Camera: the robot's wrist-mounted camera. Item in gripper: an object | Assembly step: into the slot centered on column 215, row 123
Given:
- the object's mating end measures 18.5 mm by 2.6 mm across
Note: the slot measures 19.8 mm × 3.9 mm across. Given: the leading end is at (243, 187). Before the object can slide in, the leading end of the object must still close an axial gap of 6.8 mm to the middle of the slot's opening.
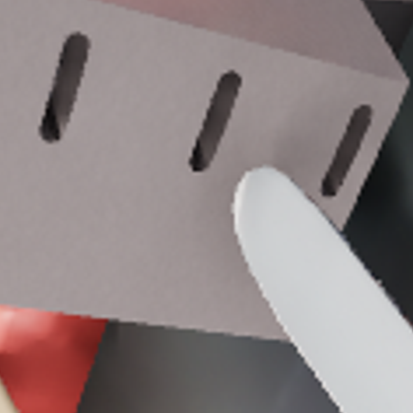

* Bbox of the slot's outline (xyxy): [189, 70, 240, 172]
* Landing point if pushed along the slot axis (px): (234, 164)
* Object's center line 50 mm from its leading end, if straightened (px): (324, 387)
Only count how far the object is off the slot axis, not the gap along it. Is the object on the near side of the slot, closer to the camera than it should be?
No
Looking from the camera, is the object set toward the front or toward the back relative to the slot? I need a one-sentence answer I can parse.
It is set toward the back.
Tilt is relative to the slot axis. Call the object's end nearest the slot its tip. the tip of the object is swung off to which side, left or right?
left
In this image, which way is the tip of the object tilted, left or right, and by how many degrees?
Left, 10 degrees
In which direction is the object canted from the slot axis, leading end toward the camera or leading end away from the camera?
Toward
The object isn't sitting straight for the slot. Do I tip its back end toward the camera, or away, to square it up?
Toward
